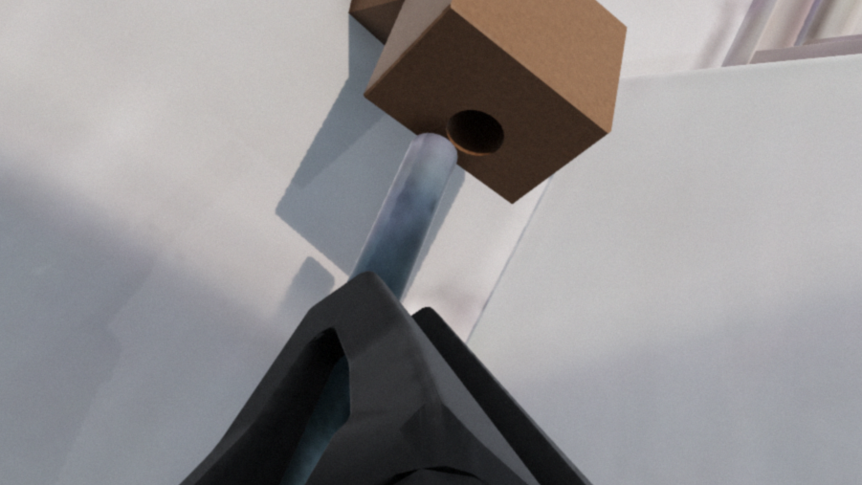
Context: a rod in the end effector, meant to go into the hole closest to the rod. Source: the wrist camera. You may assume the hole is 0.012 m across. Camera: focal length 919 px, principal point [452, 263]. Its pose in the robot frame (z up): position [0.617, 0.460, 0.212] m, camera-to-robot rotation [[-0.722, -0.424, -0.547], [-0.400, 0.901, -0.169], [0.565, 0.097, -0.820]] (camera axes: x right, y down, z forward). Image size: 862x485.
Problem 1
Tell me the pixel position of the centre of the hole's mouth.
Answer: [475, 133]
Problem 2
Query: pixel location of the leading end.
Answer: [435, 149]
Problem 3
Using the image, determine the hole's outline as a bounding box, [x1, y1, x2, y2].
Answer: [446, 109, 504, 155]
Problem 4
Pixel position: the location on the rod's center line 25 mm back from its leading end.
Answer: [397, 236]
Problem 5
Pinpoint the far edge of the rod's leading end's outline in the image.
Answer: [430, 165]
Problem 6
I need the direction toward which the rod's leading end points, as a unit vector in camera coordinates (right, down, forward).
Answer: [0.28, -0.74, 0.61]
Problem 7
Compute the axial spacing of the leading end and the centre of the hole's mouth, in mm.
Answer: 2.4
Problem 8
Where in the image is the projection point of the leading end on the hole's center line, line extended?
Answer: [472, 141]
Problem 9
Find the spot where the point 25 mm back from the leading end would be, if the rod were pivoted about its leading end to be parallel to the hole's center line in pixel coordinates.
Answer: [405, 236]
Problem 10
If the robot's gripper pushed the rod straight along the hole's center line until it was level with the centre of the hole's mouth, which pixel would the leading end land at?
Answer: [437, 141]
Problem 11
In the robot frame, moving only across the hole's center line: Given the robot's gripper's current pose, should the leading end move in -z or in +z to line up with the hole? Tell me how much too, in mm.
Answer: 7.4 mm +z
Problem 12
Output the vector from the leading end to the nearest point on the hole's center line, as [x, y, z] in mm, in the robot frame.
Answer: [-2.9, -3.5, 7.4]
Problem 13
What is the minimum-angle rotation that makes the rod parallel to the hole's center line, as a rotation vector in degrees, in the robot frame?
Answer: [4, -1, 1]
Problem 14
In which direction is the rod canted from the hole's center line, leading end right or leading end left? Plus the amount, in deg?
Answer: 3 degrees right
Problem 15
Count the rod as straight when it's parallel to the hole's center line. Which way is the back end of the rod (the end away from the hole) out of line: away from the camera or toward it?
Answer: Away from the camera
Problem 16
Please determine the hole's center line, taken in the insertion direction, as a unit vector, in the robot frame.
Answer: [-0.19, -0.86, -0.48]
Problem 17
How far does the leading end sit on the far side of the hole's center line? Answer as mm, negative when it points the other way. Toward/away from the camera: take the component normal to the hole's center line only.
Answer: 5.4
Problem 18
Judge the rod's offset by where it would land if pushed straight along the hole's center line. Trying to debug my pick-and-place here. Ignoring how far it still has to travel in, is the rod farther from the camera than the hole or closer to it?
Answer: Farther
